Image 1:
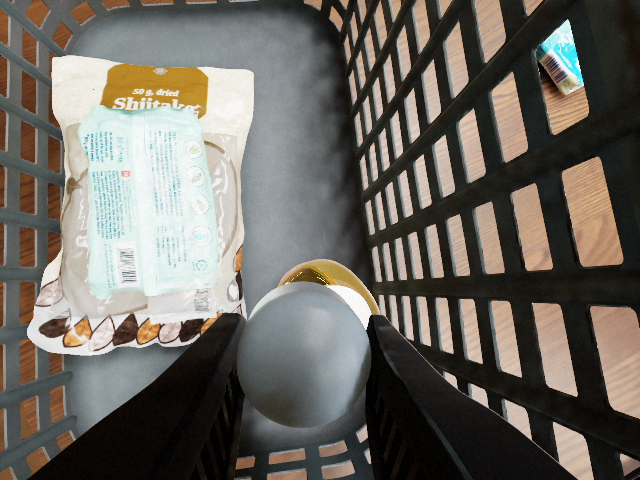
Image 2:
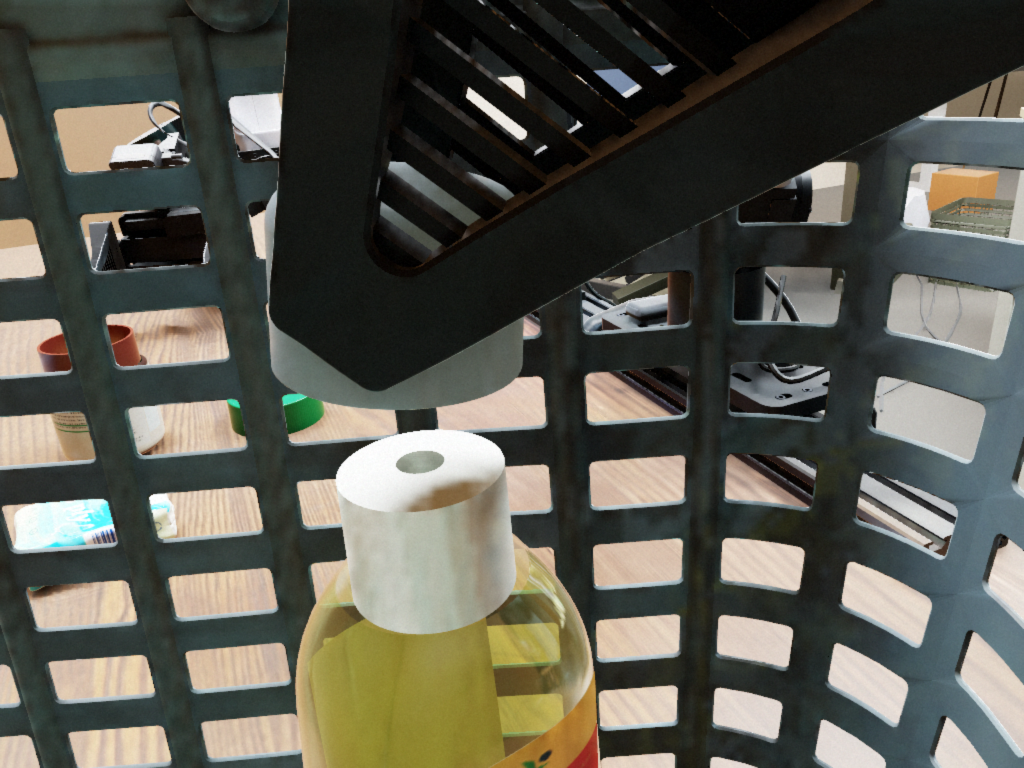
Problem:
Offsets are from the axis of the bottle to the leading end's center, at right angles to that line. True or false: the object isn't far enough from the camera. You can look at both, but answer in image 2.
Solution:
True

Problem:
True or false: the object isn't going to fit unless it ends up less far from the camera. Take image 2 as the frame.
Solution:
False

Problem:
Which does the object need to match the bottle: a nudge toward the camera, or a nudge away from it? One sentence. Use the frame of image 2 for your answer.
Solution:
It needs a nudge away from the camera.

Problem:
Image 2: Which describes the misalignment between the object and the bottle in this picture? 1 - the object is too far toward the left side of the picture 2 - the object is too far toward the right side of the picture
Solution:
1

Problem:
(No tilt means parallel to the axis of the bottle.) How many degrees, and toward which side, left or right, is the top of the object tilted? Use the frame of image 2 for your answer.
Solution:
6 degrees, right
